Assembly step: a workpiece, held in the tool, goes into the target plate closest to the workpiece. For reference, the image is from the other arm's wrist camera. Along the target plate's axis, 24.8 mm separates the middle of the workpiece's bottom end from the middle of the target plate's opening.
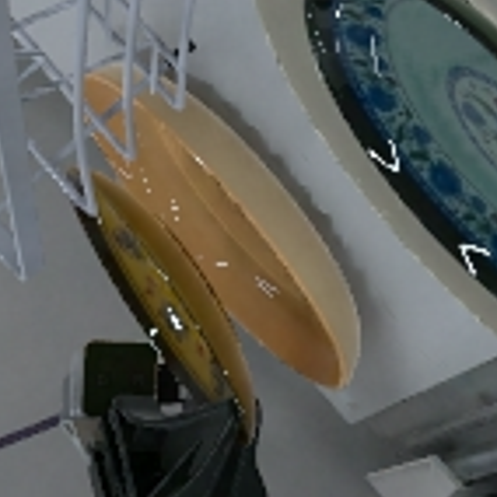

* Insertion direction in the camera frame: [0.69, -0.59, 0.42]
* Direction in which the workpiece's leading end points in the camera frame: [0.76, -0.49, 0.42]
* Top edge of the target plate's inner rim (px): (79, 83)

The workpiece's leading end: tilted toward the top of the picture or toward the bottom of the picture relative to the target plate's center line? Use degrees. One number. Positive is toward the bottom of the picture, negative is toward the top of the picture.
+7

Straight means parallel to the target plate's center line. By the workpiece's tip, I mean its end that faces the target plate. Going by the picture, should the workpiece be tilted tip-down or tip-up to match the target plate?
tip-up
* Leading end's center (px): (191, 283)
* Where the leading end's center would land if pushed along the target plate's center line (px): (232, 248)

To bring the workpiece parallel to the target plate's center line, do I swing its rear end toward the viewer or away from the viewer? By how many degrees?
0°

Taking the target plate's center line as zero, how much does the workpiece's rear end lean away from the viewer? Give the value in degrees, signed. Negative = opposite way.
0
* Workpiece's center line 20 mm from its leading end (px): (154, 308)
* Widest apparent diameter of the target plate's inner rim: 396 px
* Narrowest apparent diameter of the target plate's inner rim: 76 px
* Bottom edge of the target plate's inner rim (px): (334, 386)
